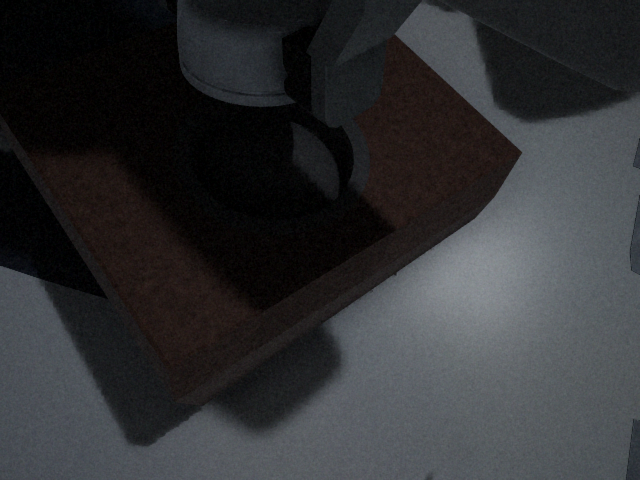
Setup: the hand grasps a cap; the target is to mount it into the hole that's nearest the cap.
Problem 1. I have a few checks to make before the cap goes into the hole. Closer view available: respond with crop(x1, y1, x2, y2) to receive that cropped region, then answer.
crop(80, 0, 400, 320)
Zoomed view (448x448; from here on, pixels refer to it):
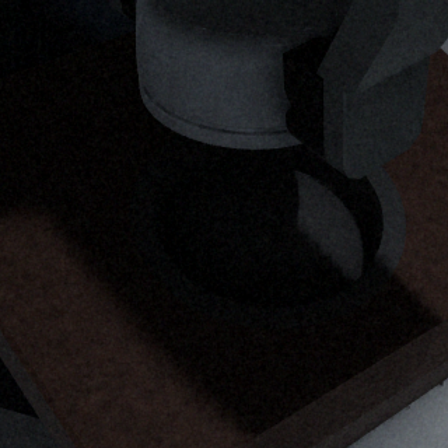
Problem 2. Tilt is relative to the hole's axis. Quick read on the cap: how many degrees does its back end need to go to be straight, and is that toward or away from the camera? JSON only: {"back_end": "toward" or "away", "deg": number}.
{"back_end": "toward", "deg": 11.3}
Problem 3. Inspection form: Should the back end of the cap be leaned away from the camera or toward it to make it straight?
The back end should be leaned 11.3° toward the camera.
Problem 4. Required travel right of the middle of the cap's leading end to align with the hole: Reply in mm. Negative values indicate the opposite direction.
5.6
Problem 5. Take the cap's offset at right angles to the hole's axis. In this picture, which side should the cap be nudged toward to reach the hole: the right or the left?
It should be nudged toward the right.
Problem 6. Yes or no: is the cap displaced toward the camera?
No
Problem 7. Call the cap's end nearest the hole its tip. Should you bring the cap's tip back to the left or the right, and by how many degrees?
The left, 3.4°
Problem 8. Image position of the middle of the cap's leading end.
[251, 88]
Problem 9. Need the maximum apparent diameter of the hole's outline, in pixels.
230 px
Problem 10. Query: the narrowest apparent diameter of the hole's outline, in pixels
177 px
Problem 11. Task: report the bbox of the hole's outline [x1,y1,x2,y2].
[153, 128, 383, 307]
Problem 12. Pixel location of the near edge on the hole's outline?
[264, 306]
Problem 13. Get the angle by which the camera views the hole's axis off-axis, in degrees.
40.1°
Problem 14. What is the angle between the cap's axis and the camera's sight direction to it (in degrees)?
59.2°
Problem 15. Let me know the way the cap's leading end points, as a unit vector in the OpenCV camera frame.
[-0.07, 0.69, 0.72]
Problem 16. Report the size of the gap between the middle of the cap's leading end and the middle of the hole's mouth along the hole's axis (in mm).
21.8 mm
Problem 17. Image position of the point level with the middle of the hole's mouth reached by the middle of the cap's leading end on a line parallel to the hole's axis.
[246, 169]
